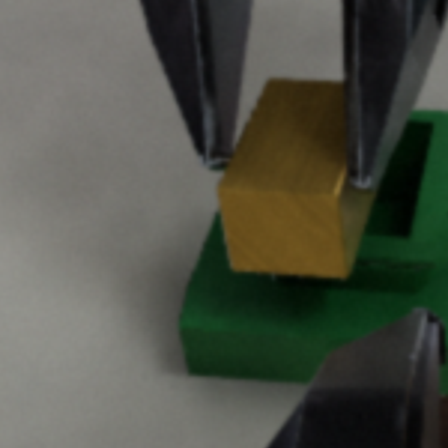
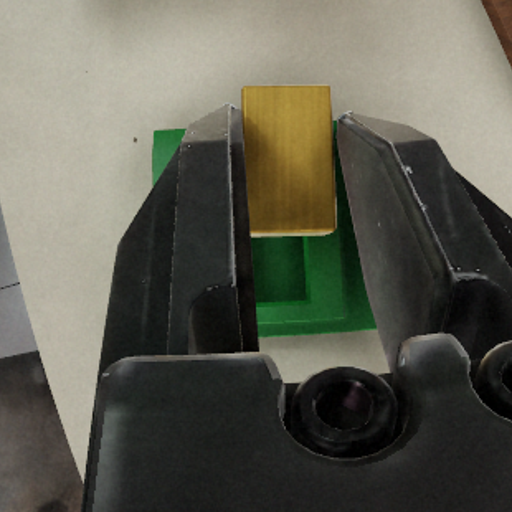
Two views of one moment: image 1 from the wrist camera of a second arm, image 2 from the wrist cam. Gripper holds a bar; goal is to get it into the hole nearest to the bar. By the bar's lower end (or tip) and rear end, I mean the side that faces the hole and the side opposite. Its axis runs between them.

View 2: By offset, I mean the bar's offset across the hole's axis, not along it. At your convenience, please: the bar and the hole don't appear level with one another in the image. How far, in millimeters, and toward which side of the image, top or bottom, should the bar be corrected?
Toward the bottom, 12.8 mm
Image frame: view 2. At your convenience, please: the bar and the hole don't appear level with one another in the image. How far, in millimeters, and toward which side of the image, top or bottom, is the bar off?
Toward the top, 12.8 mm
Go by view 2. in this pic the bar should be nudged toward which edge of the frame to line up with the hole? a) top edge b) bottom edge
b
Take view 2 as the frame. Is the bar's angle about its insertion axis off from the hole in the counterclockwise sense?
No.
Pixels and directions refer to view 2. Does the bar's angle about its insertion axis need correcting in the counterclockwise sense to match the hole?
Yes.
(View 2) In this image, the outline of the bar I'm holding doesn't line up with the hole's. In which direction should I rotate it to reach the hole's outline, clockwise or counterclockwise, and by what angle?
Counterclockwise, 2°.
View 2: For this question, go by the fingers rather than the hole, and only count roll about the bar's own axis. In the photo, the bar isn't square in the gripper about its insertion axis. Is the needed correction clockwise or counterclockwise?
Counterclockwise
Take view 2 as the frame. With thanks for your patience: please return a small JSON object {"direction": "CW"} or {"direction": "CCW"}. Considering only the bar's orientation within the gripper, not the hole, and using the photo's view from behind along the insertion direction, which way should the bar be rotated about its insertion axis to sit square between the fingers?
{"direction": "CCW"}
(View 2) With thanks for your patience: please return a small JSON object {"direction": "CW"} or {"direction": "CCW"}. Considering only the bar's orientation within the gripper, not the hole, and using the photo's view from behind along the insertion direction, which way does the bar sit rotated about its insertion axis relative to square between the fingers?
{"direction": "CW"}
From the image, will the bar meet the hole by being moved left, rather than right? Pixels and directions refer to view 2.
Yes
